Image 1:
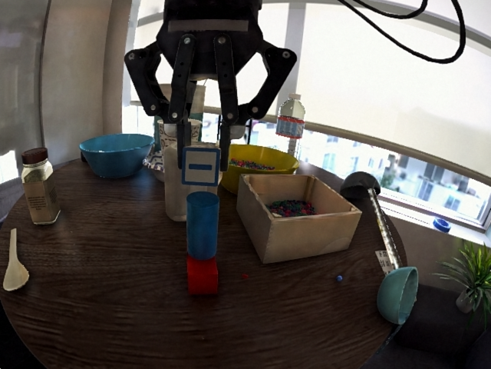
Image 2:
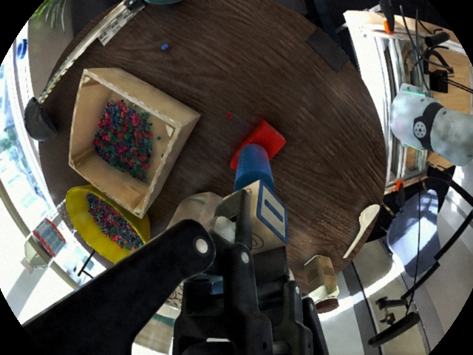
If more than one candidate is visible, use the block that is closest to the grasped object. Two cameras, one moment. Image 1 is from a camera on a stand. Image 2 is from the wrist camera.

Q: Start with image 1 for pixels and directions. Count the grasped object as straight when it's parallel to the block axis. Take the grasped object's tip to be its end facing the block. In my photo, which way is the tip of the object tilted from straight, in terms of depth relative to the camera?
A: Toward the camera
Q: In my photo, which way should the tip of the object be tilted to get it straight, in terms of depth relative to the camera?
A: Away from the camera
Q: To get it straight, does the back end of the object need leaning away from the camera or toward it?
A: Toward the camera
